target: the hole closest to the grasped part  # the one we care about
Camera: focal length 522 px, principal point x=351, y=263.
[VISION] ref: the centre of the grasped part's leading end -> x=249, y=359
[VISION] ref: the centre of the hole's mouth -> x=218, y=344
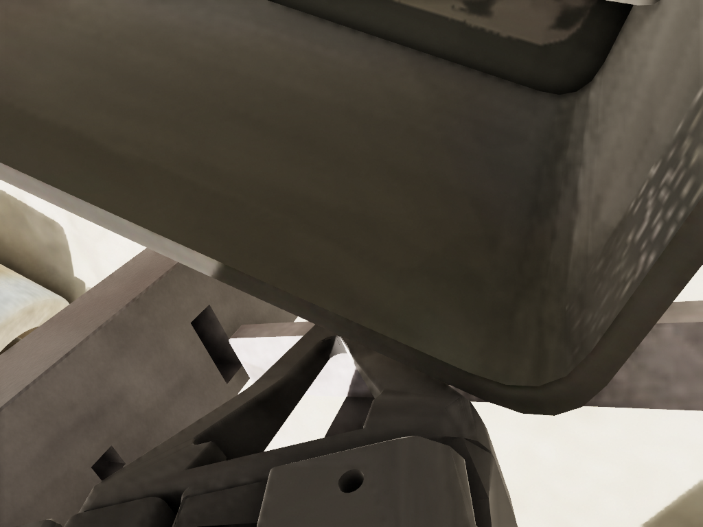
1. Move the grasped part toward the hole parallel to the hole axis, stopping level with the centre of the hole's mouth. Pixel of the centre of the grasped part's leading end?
x=212, y=360
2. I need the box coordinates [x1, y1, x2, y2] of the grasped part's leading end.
[227, 325, 269, 393]
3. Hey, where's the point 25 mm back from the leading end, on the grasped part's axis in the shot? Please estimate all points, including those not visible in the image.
x=308, y=359
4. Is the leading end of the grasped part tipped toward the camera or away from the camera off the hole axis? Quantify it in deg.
1 degree away
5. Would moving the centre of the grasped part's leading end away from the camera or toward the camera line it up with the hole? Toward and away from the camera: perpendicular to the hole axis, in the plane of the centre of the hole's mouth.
away
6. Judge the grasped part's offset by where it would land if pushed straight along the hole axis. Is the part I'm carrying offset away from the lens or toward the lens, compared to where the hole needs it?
It's offset toward the lens.
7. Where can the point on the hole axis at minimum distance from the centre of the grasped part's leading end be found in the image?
x=254, y=343
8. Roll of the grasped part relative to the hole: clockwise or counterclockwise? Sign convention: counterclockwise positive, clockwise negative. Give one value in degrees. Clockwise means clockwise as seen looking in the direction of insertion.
1
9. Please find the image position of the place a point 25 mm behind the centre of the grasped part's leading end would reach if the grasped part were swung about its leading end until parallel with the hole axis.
x=309, y=358
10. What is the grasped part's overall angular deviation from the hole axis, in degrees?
1
